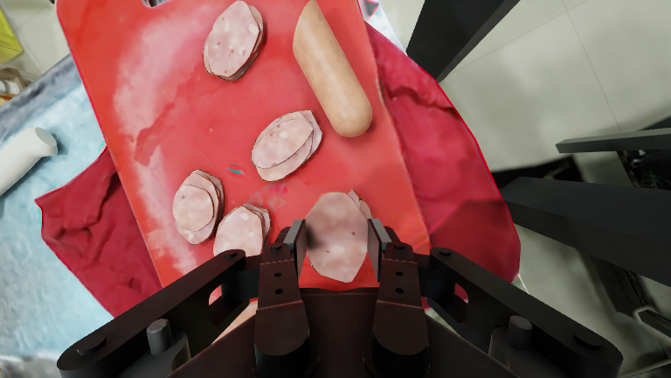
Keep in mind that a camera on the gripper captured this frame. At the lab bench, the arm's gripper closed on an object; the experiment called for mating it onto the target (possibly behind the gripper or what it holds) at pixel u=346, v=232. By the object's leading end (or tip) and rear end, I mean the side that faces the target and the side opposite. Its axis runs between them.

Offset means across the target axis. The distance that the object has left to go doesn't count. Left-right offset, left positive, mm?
5.7 mm
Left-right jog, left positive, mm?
-5.7 mm
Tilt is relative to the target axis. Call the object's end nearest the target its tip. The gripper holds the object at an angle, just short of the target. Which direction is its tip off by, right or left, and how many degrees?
Left, 9 degrees
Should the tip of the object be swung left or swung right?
It should be swung right.
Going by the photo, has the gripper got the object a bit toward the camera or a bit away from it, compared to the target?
A bit toward the camera, 8.1 mm.
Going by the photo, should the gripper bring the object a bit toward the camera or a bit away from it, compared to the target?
A bit away from the camera, 8.1 mm.
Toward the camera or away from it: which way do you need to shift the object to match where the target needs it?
Away
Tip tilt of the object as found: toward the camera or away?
As found, the tip is tilted 7° toward the camera.
